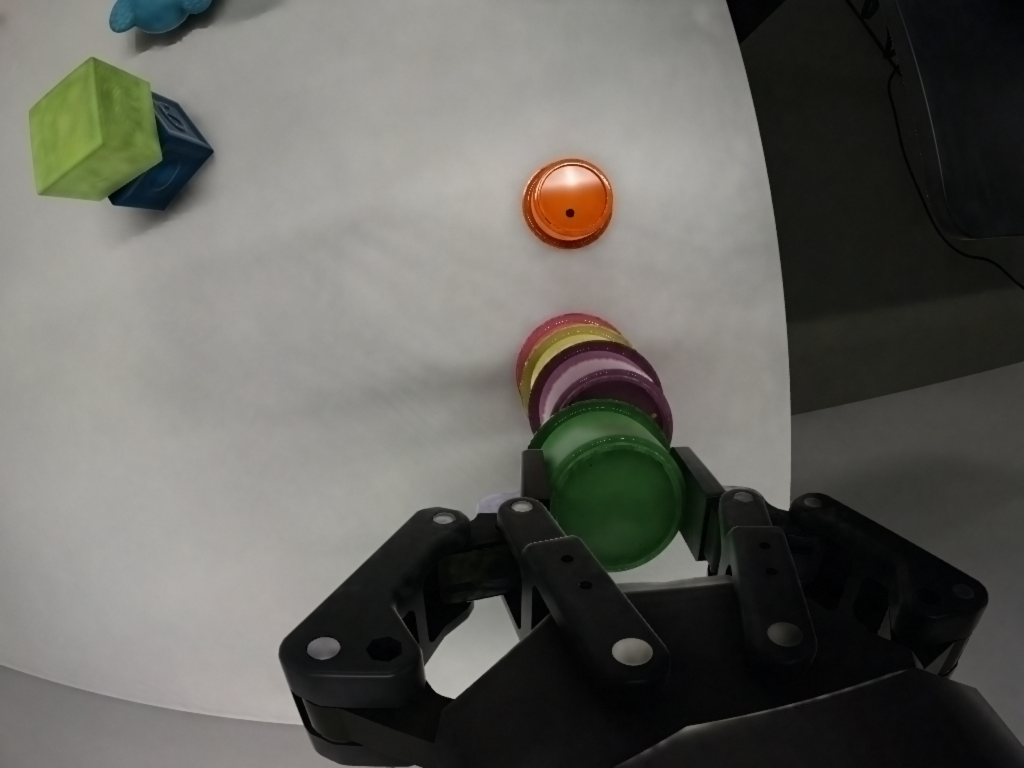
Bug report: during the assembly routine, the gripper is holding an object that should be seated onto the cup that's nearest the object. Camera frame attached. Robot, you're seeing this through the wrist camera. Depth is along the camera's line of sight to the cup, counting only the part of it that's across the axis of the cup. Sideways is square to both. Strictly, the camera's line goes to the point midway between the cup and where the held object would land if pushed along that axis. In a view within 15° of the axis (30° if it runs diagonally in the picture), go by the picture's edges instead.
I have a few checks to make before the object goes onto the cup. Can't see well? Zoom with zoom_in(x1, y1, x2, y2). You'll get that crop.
zoom_in(490, 330, 780, 620)
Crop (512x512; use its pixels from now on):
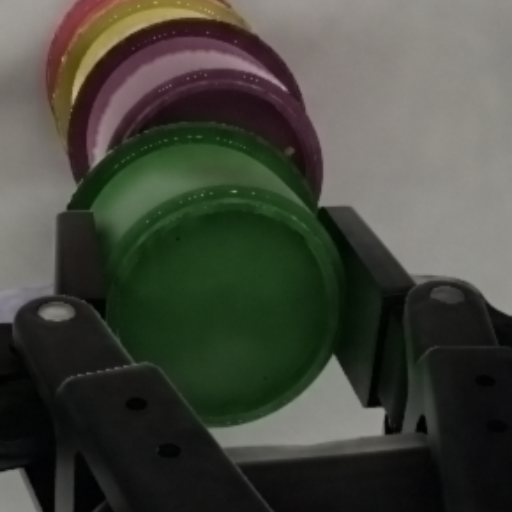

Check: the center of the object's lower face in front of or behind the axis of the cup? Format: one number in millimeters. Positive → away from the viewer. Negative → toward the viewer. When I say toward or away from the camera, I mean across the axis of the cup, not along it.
9.0

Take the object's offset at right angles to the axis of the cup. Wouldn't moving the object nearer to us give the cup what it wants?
Yes

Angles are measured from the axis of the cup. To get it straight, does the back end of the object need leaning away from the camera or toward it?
Away from the camera

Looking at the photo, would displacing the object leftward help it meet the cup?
No

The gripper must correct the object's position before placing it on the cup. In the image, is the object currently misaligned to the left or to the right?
To the left

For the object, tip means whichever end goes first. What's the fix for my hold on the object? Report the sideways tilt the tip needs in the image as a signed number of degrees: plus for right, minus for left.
2.7°

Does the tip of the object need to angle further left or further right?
Further right

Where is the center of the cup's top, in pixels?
(216,185)

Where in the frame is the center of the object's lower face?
(191,255)

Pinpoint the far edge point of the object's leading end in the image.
(245,363)

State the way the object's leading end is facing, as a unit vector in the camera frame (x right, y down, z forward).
[0.00, -0.11, 0.99]

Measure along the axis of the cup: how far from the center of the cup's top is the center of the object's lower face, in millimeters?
5.7 mm

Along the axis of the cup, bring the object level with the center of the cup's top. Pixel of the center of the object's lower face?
(187,245)

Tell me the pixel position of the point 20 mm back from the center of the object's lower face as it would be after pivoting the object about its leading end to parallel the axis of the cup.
(207,295)

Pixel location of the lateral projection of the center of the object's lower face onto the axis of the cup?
(222,193)
